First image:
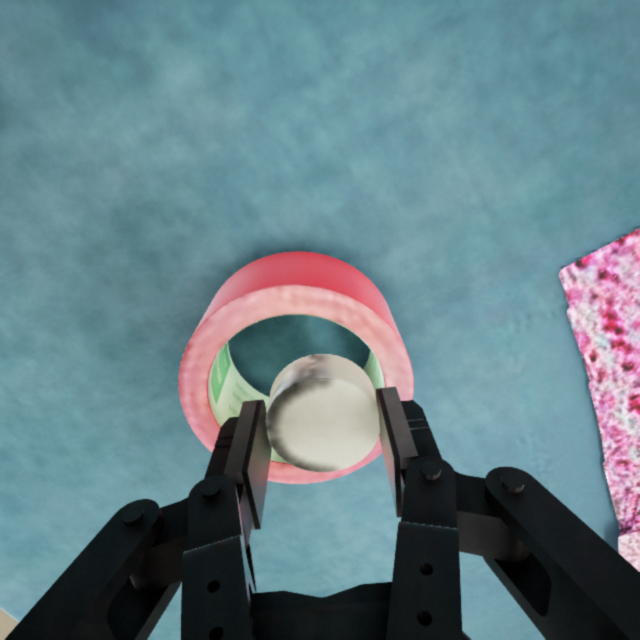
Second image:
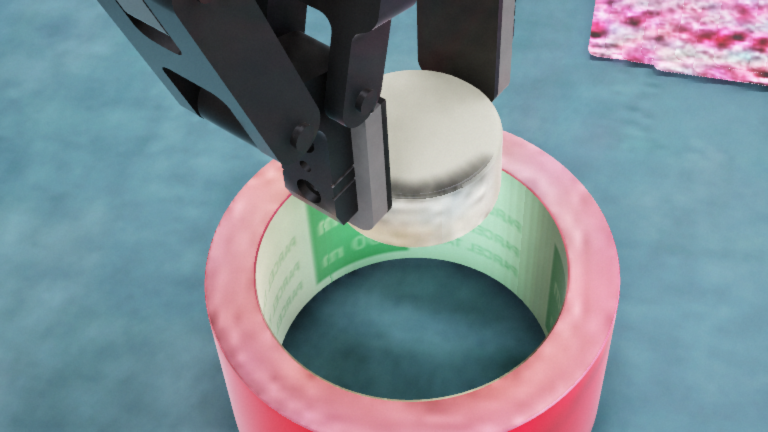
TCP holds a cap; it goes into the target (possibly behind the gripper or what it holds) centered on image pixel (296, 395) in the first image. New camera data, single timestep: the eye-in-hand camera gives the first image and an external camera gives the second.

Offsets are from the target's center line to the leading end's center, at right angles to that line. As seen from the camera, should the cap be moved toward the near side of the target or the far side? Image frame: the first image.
far
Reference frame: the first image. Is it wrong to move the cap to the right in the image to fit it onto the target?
Yes
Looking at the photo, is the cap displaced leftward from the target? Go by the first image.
No
